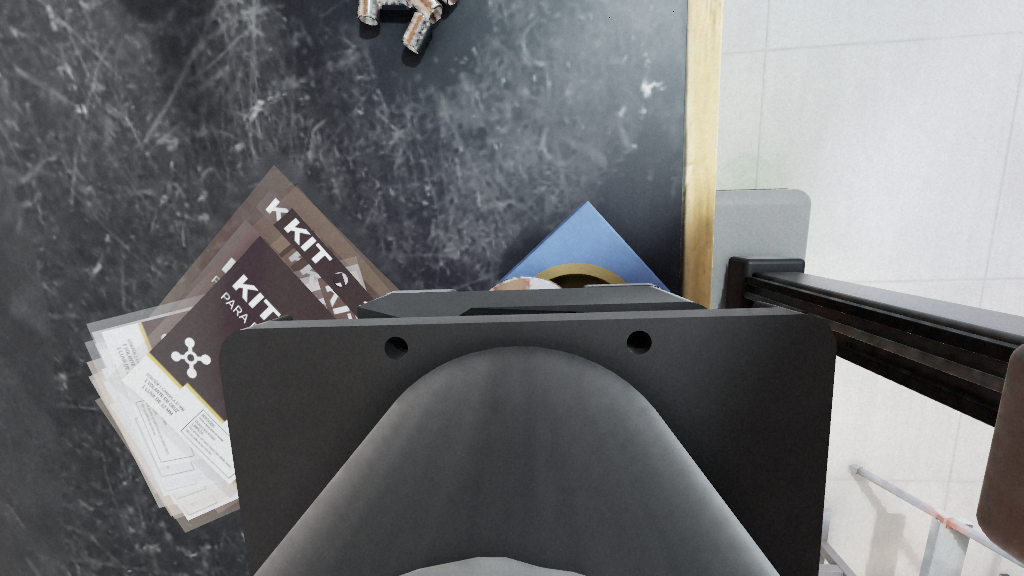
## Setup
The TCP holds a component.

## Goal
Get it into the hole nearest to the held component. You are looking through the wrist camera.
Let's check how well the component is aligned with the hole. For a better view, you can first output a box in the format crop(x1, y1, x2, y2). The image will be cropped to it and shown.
crop(280, 110, 680, 510)
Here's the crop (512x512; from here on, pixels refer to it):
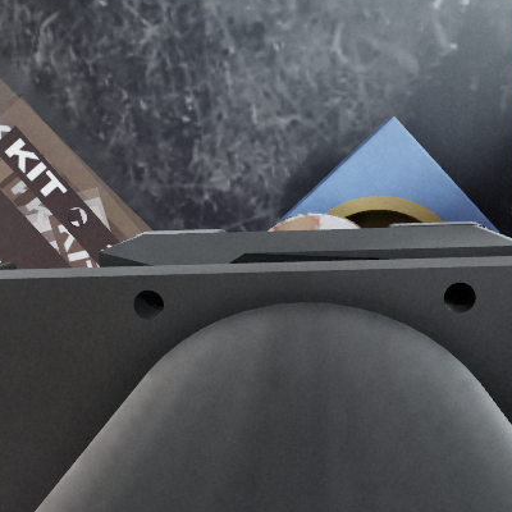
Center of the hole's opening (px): [377, 285]
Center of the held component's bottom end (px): [315, 282]
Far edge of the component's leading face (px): [322, 351]
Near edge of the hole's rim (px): [371, 209]
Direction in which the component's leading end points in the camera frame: [0.06, -0.09, 0.99]
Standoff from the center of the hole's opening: 5.9 mm
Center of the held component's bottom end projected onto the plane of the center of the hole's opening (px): [316, 278]

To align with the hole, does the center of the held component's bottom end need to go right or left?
Right

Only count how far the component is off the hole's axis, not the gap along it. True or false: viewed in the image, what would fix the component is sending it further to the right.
True

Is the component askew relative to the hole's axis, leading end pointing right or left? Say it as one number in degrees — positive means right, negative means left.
-2

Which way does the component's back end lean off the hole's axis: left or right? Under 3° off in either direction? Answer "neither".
neither

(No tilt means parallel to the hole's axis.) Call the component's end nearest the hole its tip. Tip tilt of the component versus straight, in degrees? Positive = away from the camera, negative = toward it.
+5°

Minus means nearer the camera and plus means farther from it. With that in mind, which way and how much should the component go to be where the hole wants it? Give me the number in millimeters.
+5.0 mm
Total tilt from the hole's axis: 5°
